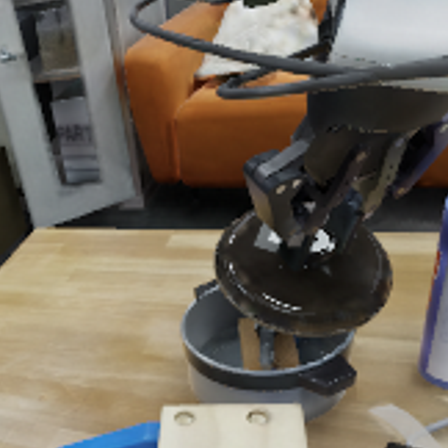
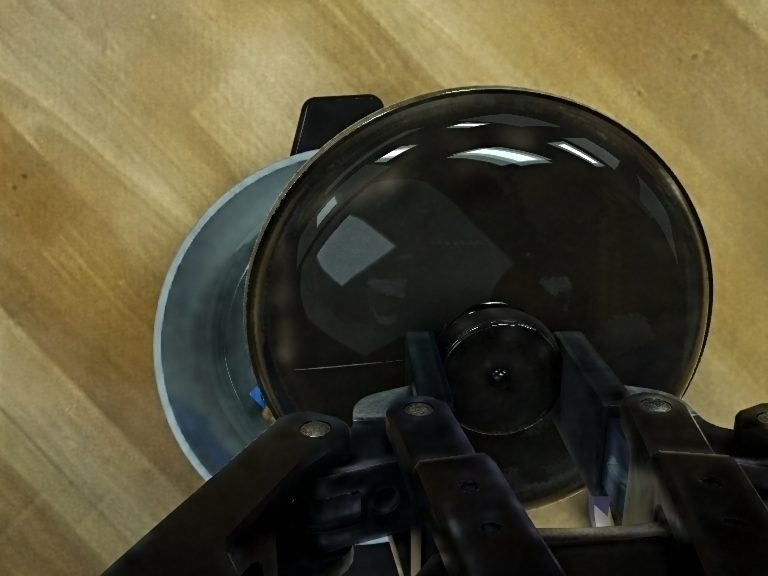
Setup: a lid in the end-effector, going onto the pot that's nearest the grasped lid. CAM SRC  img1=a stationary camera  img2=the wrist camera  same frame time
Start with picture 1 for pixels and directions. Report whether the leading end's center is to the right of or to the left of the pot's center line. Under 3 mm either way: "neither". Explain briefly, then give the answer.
Leading end at (299, 267), pot at (264, 319)
Gap along the axis ≈ 28.0 mm
Pushed straight on, it lands at (298, 298)
Its miss has a component of 34.0 px to the right
Scale that way ≈ 1.42 px/mm
Offset = 34.0 / 1.42 = 23.9 mm
Answer: Right
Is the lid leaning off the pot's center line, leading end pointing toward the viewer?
No
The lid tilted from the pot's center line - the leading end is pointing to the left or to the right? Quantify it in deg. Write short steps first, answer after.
Leading end at (299, 267)
10 mm back along its center line: (303, 259)
If it were straight, that would be at (299, 256)
The difference has a component of 3.8 px to the right
At about 1.5 px/mm, that's 3.8 / 1.5 = 2.5 mm
Its back end leans asin(2.5 / 10) = 14° that way, so its leading end points to the left
Answer: Left, 14°
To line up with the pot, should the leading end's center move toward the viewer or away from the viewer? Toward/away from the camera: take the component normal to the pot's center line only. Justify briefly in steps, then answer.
Leading end at (299, 267), pot at (264, 319)
Gap along the axis ≈ 28.0 mm
Pushed straight on, it lands at (298, 298)
Its miss has a component of 19.6 px away from the viewer
Scale that way ≈ 0.76 px/mm
Offset = 19.6 / 0.76 = 25.8 mm
Answer: Toward
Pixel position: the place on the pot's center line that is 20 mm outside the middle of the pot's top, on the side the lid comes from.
(264, 297)
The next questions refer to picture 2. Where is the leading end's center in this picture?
(476, 321)
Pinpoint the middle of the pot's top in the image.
(353, 344)
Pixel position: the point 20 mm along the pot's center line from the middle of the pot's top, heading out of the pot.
(350, 347)
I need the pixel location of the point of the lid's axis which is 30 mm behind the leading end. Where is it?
(496, 375)
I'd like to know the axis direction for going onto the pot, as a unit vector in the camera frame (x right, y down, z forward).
[-0.01, 0.03, 1.00]
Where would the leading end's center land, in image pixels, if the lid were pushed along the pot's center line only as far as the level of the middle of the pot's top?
(464, 320)
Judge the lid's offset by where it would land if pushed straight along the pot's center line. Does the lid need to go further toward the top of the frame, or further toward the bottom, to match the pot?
Further toward the bottom
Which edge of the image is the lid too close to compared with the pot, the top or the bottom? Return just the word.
top
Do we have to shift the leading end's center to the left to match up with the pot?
Yes
